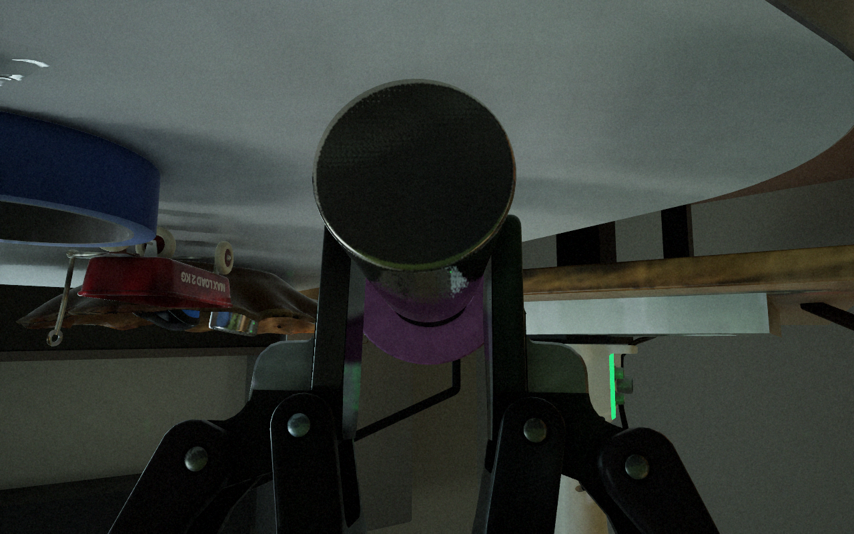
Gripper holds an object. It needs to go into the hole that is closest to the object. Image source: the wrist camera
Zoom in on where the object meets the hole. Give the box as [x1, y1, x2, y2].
[310, 120, 560, 370]
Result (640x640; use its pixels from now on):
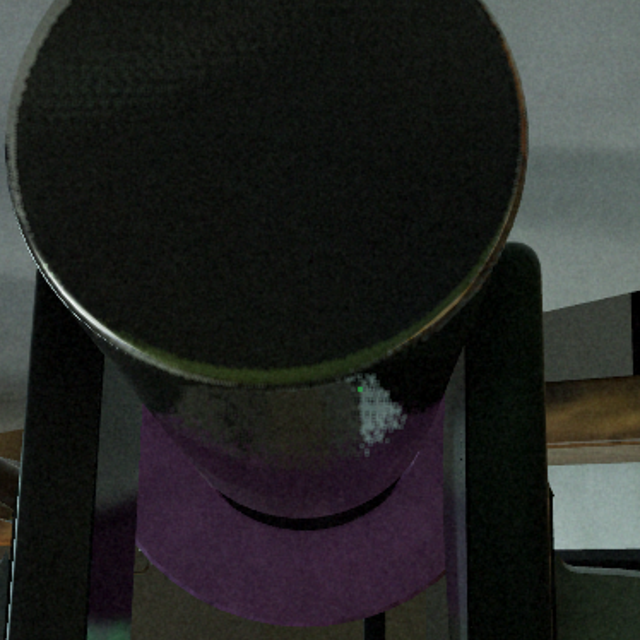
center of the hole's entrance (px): (304, 408)
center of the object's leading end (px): (301, 383)
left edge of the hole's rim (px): (183, 408)
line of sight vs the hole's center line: 7°
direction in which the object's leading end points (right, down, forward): [0.03, 0.19, 0.98]
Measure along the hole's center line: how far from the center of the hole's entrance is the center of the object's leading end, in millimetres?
Can't tell exactly from nearly end-on: about 13 to 33 mm. A side view would settle it.
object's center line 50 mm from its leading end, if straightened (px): (297, 302)
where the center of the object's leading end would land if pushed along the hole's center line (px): (302, 412)
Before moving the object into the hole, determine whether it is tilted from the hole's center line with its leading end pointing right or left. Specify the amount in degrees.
right, 1°
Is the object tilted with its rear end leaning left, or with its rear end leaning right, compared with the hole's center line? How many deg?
left, 1°
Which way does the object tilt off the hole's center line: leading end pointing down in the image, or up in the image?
down
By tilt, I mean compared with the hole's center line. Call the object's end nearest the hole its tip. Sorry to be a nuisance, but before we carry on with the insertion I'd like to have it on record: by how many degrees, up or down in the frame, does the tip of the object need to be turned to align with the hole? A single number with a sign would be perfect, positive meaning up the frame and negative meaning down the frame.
+3°
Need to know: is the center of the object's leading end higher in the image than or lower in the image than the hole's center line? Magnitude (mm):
lower, 1 mm
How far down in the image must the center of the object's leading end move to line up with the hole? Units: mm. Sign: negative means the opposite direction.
-1
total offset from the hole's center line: 1 mm
